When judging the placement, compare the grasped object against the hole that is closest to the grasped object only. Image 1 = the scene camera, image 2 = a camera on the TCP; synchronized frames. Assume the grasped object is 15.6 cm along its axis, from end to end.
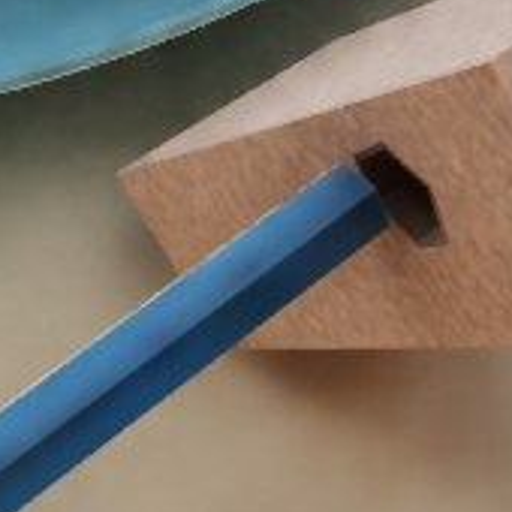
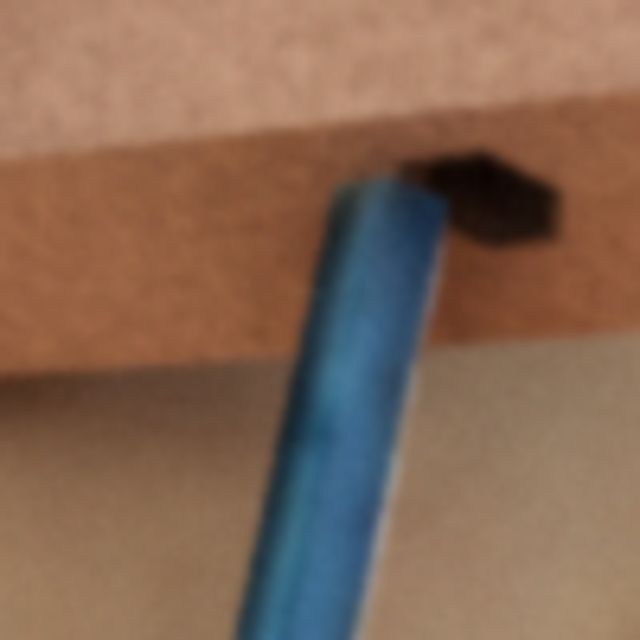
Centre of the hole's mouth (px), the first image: [401, 195]
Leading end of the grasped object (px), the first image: [361, 192]
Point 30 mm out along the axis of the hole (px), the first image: [83, 409]
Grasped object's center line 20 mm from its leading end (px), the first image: [168, 337]
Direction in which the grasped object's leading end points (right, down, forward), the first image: [0.69, -0.60, 0.41]
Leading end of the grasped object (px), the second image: [396, 203]
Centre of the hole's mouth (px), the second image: [485, 200]
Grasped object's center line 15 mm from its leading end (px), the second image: [347, 428]
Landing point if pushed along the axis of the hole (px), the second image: [398, 197]
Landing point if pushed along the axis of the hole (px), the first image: [365, 190]
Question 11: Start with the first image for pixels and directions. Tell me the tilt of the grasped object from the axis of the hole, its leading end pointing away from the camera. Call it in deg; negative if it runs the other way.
-1
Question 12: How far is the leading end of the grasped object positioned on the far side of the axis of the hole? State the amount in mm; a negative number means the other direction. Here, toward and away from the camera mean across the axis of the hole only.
5.1
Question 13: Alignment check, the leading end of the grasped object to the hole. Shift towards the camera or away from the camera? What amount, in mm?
5.1 mm towards
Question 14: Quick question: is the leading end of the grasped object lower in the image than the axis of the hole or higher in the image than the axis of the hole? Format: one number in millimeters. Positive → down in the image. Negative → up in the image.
-2.0
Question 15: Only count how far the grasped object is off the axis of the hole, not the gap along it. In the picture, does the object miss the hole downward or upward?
It misses upward in the picture.
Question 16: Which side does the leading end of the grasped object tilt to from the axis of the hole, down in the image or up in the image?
Up
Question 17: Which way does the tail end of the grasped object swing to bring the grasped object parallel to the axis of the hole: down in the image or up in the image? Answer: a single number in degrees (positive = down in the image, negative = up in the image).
-3
